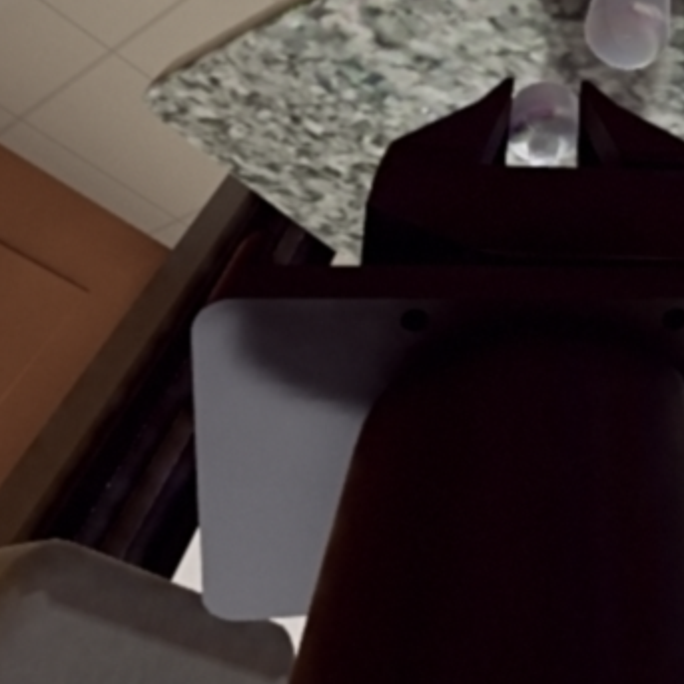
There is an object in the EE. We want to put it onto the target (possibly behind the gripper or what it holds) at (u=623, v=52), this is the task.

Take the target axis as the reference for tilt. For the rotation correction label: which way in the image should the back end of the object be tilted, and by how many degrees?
Left, 10.2°

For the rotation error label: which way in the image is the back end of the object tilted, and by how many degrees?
Right, 10.2°

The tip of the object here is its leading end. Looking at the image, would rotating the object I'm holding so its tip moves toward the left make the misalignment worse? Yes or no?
Yes

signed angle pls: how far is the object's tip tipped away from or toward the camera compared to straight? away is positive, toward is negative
+7.0°

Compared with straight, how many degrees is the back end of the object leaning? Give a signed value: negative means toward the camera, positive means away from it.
-7.0°

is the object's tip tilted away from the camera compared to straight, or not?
yes

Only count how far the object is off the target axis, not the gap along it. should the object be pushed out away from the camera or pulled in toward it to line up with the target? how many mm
pulled in toward the camera, 17.4 mm

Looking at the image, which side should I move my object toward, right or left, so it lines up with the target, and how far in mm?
Right, 21.9 mm

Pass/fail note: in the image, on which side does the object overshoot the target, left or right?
Left
